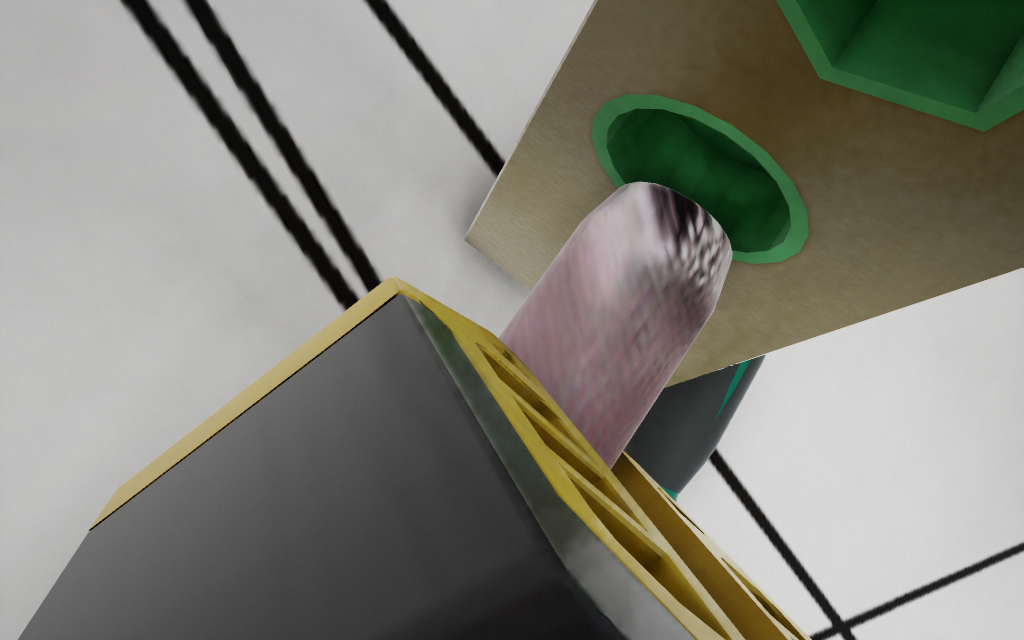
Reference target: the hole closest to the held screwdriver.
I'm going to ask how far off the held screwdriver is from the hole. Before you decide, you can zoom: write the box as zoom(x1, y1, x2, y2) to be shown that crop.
zoom(480, 0, 970, 490)
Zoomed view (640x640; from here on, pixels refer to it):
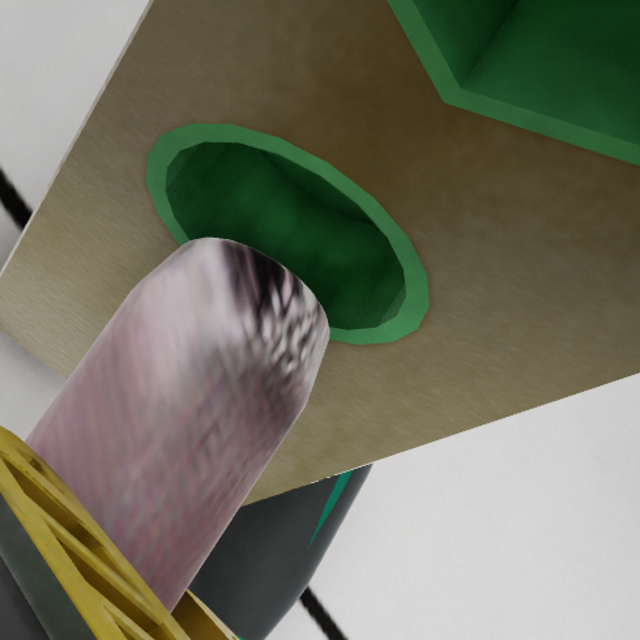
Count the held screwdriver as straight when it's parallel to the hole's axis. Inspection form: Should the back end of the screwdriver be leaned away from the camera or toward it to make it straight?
The back end should be leaned 2° toward the camera.
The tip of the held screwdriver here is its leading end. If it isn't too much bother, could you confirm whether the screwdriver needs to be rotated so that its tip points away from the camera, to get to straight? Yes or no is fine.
Yes
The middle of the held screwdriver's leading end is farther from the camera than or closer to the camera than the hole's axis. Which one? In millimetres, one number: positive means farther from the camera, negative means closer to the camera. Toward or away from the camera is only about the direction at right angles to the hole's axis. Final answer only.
6.4
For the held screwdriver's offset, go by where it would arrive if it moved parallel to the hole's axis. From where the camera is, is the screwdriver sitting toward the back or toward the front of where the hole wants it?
back
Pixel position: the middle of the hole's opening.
(280, 241)
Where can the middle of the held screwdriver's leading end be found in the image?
(262, 281)
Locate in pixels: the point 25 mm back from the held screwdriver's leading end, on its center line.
(116, 496)
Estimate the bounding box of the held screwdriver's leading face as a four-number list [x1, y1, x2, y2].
[192, 225, 336, 335]
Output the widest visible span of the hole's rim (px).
272 px
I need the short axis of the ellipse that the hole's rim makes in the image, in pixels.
136 px
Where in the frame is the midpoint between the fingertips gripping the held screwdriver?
(43, 549)
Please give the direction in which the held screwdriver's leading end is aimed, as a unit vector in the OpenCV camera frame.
[0.56, -0.79, 0.25]
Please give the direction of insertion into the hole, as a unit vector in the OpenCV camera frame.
[0.56, -0.78, 0.27]
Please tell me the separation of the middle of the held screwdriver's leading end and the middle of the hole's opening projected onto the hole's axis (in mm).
1.0 mm
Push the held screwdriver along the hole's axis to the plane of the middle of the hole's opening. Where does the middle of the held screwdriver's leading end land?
(268, 273)
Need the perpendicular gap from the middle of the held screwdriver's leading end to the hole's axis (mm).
6.4 mm
